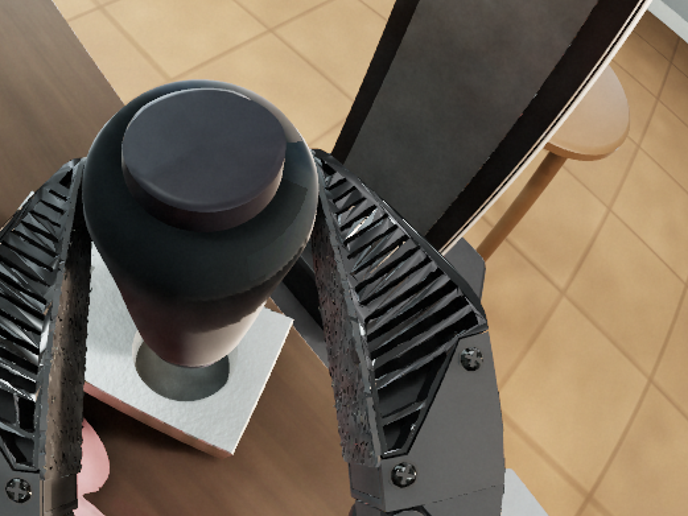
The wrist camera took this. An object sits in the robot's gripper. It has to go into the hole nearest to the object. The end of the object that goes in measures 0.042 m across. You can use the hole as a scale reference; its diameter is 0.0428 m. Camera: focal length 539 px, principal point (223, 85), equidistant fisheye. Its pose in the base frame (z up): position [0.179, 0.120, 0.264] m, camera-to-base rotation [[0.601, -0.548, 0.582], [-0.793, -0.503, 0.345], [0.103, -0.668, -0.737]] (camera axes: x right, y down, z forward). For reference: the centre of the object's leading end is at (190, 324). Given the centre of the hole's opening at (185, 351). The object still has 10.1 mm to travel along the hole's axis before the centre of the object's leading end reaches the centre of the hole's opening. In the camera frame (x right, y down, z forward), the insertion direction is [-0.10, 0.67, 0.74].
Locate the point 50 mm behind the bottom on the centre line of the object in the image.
(193, 285)

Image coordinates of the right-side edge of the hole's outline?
(237, 359)

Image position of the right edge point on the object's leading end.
(237, 331)

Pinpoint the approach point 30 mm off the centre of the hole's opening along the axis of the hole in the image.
(188, 331)

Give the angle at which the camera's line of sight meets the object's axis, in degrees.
14°

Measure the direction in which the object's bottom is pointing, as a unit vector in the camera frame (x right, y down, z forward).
[-0.07, 0.64, 0.77]

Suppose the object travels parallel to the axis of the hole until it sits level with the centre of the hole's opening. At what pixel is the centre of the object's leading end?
(189, 330)

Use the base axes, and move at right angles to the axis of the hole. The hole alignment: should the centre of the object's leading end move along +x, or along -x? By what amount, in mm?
-x, 8.1 mm

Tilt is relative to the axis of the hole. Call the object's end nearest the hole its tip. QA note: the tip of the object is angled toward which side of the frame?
Right

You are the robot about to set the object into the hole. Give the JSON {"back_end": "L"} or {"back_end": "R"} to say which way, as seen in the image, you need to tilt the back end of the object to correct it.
{"back_end": "R"}

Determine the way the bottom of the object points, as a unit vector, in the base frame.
[0.06, 0.00, -1.00]

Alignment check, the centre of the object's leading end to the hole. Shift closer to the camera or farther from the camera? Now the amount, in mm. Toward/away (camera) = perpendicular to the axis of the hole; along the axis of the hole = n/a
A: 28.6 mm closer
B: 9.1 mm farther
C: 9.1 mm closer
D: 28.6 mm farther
C

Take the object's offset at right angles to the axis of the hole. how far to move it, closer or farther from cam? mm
closer, 9.1 mm

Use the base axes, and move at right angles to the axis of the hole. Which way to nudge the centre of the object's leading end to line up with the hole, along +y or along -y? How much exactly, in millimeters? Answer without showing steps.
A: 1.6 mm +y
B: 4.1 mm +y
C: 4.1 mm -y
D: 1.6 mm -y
C

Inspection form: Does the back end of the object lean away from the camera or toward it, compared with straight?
The back end leans 3° toward the camera.

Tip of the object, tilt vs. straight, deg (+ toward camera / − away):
-3°

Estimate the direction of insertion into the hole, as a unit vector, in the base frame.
[0.00, 0.00, -1.00]

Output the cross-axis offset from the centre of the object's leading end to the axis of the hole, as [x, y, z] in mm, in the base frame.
[-8.1, -4.1, 0.0]
